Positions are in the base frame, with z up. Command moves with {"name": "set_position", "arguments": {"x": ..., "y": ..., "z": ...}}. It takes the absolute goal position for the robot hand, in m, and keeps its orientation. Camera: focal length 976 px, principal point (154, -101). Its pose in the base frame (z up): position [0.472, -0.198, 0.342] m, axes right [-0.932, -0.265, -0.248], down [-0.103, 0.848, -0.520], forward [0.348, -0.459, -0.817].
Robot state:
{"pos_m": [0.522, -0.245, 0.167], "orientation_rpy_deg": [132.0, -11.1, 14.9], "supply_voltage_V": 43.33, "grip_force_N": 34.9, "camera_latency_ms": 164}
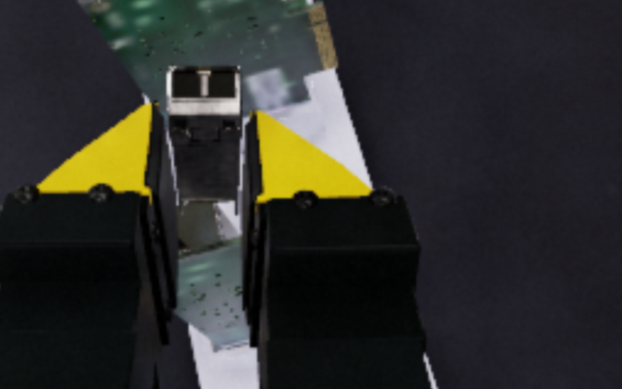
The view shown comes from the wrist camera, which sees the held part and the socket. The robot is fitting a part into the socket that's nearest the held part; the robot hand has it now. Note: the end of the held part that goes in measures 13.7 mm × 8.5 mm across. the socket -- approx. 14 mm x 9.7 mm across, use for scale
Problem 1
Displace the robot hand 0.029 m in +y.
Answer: {"name": "set_position", "arguments": {"x": 0.522, "y": -0.216, "z": 0.167}}
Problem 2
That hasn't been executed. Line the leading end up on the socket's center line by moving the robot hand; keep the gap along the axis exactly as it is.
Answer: {"name": "set_position", "arguments": {"x": 0.528, "y": -0.240, "z": 0.167}}
